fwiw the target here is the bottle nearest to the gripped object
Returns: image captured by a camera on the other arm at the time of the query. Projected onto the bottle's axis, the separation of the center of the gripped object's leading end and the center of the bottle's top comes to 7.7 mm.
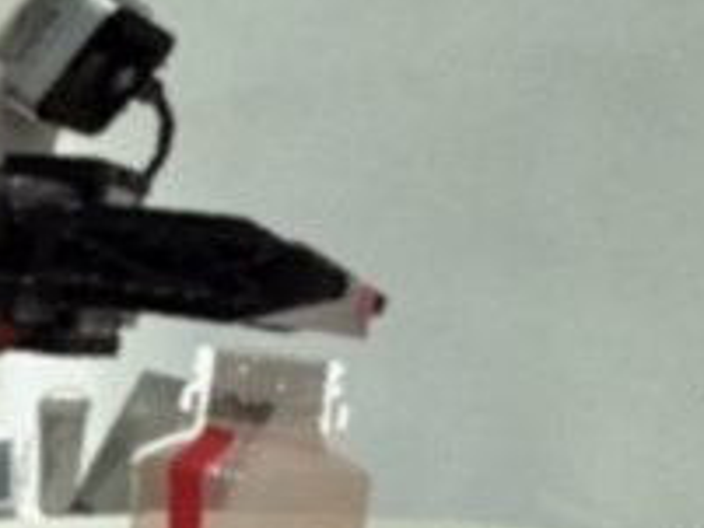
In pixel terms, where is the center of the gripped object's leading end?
[291, 327]
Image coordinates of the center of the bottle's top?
[272, 355]
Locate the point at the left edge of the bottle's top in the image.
[202, 347]
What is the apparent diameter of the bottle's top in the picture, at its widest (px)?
140
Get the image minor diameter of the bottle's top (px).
7
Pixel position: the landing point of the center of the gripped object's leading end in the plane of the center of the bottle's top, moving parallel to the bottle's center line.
[287, 355]
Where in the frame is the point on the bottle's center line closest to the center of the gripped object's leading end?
[276, 326]
